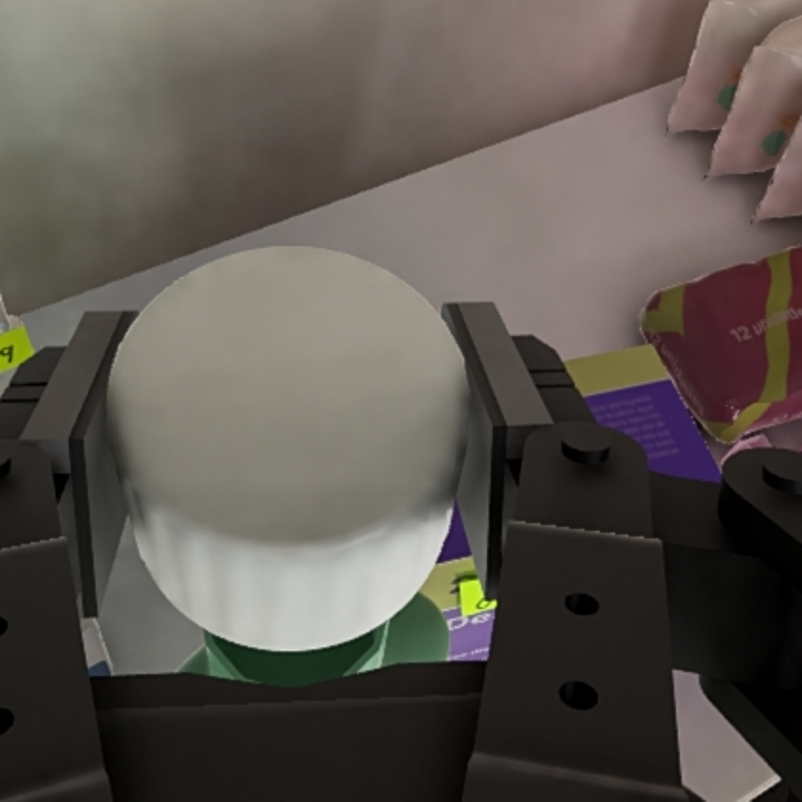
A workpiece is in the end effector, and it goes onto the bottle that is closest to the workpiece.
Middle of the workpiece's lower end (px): (292, 496)
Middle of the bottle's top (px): (295, 598)
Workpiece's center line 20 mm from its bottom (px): (292, 433)
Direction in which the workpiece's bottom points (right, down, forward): [-0.05, 0.62, 0.78]
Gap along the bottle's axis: 68 mm
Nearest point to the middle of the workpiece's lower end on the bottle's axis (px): (293, 417)
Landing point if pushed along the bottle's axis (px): (294, 665)
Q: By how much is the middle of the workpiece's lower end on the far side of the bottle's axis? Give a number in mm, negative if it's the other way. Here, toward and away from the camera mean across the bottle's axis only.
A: -13
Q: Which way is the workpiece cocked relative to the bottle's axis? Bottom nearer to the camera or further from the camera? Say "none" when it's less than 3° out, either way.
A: Further
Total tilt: 4°
